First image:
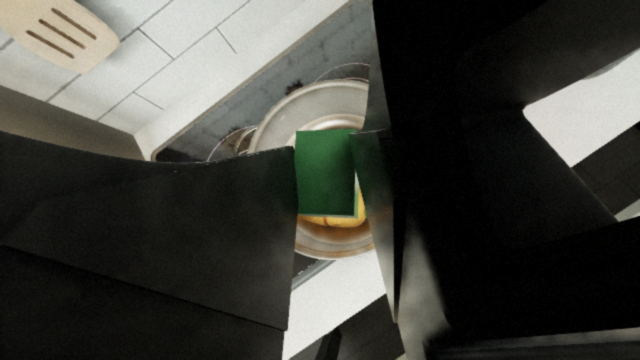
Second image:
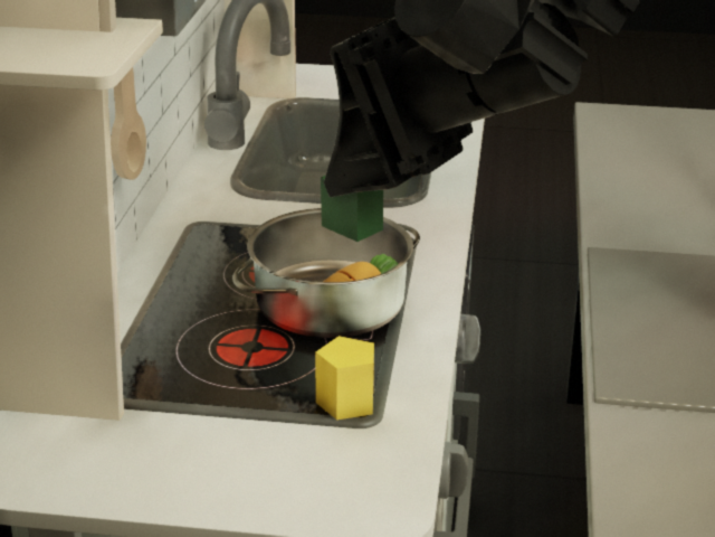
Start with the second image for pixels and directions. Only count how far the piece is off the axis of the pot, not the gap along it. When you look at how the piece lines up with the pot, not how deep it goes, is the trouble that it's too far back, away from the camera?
No
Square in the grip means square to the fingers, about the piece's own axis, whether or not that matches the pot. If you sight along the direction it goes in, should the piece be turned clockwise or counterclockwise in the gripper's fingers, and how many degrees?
Counterclockwise, 11 degrees
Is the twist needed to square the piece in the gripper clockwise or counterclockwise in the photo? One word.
counterclockwise
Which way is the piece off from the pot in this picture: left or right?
right
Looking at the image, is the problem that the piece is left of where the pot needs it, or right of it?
It's right of it.
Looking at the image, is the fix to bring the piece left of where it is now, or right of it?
The fix is to bring it left.
